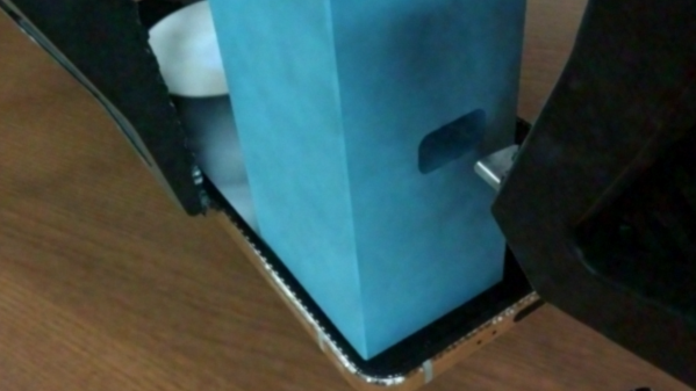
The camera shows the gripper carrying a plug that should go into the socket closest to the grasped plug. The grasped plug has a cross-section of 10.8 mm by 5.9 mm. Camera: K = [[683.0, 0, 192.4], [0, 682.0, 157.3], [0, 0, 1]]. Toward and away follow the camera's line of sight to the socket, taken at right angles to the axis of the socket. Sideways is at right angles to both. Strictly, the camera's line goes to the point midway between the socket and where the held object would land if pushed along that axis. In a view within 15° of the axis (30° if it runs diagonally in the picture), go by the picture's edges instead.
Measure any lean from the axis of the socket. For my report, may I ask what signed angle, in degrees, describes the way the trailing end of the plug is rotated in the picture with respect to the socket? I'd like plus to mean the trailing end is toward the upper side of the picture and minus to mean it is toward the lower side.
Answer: -7°

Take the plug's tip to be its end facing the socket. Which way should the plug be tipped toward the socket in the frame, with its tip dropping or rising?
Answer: dropping

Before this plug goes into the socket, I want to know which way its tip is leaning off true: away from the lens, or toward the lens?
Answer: Toward the lens

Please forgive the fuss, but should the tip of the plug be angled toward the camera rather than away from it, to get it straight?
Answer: No

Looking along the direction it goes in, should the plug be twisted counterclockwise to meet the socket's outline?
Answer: Yes.

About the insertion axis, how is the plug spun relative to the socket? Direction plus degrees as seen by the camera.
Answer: CW 10°

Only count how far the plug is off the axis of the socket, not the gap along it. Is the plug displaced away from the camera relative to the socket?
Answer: No

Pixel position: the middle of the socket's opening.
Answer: (452, 141)

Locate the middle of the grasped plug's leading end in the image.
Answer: (495, 156)

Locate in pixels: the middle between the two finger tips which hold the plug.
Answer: (576, 217)

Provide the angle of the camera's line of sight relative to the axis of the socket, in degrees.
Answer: 55°

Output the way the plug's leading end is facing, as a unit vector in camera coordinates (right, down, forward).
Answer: [-0.47, -0.63, 0.62]

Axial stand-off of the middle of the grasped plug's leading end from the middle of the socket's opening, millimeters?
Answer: 8.0 mm

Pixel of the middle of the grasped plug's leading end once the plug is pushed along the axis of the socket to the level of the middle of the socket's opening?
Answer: (454, 130)

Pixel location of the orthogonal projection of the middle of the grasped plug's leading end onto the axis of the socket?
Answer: (492, 168)
